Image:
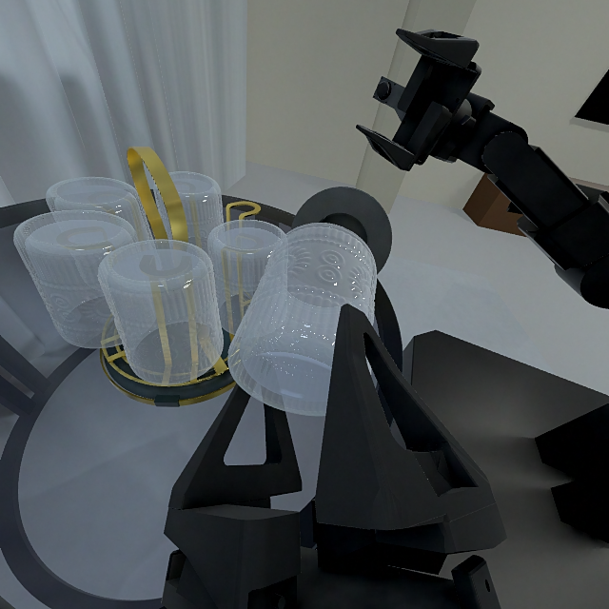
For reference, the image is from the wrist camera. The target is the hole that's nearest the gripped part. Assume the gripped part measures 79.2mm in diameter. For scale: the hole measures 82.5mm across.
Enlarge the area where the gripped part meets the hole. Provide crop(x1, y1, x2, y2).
crop(180, 160, 490, 470)
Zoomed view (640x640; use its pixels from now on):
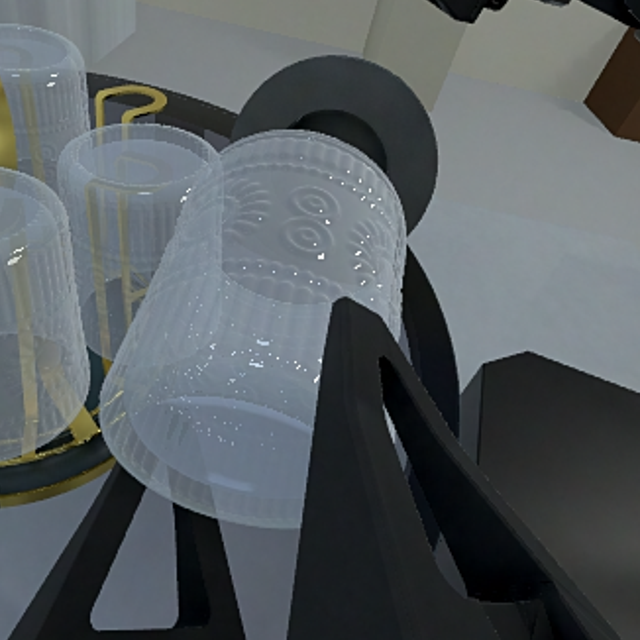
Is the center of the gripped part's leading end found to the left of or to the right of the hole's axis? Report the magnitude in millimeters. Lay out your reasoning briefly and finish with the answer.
Leading end at [293, 230], hole at [327, 171]
Gap along the axis ≈ 190.6 mm
Pushed straight in, it lands at [343, 154]
Its miss has a component of 15.2 px to the right
Scale that way ≈ 1.43 px/mm
Offset = 15.2 / 1.43 = 10.6 mm
Answer: Right, 10.6 mm
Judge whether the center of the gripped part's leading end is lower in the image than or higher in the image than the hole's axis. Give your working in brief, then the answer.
Leading end at [293, 230], hole at [327, 171]
Gap along the axis ≈ 190.6 mm
Pushed straight in, it lands at [343, 154]
Its miss has a component of 17.0 px toward the top of the picture
Scale that way ≈ 1.46 px/mm
Offset = 17.0 / 1.46 = 11.6 mm
Answer: Higher
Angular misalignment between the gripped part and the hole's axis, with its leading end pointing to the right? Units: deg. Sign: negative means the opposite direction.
-2
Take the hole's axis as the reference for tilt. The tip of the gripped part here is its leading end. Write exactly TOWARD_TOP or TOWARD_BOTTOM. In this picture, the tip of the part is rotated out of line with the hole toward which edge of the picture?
TOWARD_TOP
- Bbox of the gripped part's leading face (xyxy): [190, 128, 404, 307]
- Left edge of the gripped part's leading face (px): [192, 225]
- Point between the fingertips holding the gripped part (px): [248, 364]
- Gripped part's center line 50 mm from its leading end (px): [269, 327]
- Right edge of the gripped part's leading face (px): [404, 235]
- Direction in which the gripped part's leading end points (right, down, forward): [0.19, -0.68, 0.71]
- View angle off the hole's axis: 12 deg
